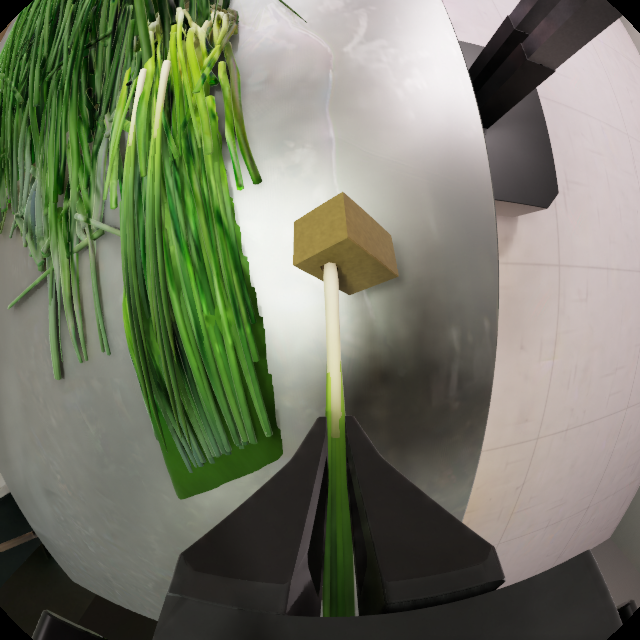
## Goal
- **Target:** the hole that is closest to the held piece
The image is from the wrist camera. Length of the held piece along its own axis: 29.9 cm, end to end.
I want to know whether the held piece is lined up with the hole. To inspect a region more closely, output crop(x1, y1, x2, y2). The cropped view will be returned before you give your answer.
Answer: crop(260, 220, 380, 340)
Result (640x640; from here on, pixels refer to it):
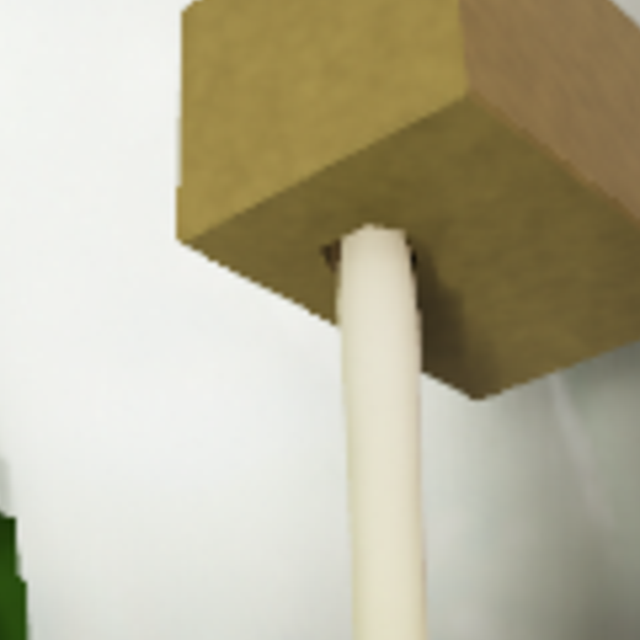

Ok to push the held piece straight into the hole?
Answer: No. Shift the held piece 5.5 mm away from the viewer. Then guide it straight in.
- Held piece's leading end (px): (375, 232)
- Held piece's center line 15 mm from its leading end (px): (381, 385)
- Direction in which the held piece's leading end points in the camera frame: [-0.02, -0.93, 0.38]
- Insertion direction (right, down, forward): [-0.03, -0.93, 0.37]
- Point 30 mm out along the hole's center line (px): (384, 569)
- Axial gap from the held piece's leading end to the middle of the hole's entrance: 1.0 mm
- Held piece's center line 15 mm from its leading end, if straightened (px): (383, 385)
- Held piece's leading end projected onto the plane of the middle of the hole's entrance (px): (374, 222)
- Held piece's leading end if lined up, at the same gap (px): (369, 265)
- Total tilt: 0.8°
